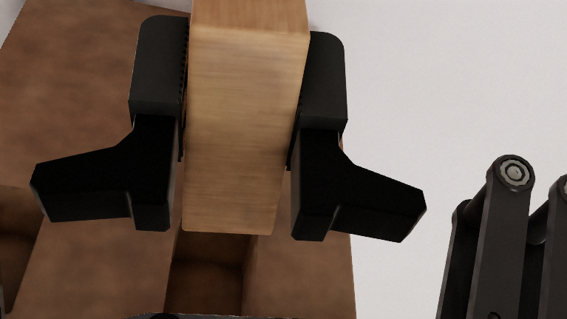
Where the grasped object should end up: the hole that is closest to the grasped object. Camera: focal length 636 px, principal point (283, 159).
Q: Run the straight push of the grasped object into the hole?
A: No. Swing the grasped object's tail end 6 deg to the right, pivoting on its leading end. Turn it 3 deg clockwise, as seen from its tail end. Shift the grasped object 2.3 mm to the right and 4.8 mm nearer to the camera. Then push it straight in.
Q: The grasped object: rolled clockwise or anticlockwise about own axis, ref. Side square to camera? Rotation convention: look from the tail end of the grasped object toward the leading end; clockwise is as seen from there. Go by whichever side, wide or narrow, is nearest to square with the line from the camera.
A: anticlockwise
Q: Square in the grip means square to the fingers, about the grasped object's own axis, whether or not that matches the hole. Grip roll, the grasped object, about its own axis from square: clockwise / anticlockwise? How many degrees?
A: 1 deg anticlockwise
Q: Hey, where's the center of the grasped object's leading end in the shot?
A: (228, 178)
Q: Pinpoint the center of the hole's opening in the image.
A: (213, 273)
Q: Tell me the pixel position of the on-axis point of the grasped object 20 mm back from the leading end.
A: (236, 102)
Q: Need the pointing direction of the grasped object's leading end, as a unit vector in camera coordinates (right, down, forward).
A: [-0.14, 0.71, 0.69]
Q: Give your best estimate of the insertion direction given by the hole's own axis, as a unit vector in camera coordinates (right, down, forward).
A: [-0.23, 0.67, 0.70]
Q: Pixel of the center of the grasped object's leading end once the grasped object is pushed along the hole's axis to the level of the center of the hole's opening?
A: (208, 254)
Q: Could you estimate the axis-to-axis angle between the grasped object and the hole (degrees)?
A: 6
